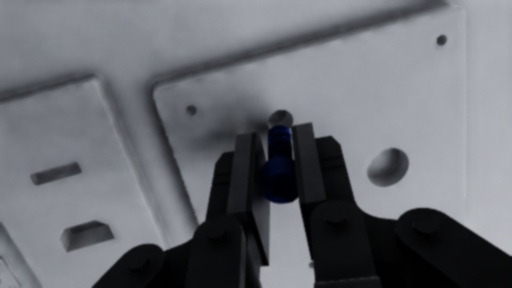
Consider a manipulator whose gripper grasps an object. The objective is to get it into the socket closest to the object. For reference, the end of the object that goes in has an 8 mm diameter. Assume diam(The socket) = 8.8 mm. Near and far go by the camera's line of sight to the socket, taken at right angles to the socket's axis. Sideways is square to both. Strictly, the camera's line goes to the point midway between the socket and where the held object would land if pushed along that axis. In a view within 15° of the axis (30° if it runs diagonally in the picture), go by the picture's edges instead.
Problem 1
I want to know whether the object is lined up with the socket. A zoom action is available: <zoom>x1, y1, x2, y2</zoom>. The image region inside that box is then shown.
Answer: <zoom>220, 90, 330, 200</zoom>
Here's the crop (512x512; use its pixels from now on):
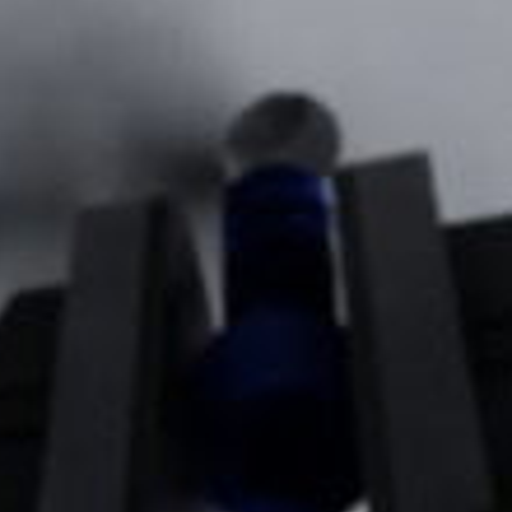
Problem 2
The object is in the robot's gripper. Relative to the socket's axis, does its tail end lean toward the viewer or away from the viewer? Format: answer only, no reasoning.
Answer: Away
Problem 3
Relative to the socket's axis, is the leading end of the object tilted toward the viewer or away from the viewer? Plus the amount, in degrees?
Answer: Toward, 5 deg
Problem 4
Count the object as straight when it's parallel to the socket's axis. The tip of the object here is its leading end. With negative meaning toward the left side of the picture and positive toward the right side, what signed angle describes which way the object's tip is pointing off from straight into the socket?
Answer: +15°
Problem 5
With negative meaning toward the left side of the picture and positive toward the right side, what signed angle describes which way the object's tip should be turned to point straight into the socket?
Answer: -15°
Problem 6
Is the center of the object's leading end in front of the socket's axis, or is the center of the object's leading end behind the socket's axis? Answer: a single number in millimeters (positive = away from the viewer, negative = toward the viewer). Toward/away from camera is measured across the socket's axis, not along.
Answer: 1.9
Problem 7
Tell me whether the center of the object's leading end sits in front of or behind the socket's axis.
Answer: Behind
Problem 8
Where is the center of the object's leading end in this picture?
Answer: x=276, y=206
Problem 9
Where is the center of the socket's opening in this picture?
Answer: x=282, y=148
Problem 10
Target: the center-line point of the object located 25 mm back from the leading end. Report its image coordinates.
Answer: x=285, y=428
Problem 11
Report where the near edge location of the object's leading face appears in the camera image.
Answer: x=252, y=166
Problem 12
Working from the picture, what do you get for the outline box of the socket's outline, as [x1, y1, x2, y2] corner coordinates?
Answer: [225, 93, 338, 201]
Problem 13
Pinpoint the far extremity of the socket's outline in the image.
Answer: x=307, y=194
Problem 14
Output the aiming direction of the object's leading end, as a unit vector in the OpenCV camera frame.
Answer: [0.02, -0.60, 0.80]
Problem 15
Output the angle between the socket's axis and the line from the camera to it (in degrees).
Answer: 26 deg
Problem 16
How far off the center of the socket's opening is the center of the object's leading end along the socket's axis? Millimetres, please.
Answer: 4.2 mm
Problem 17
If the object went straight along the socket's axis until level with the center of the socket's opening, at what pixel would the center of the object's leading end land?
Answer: x=264, y=184
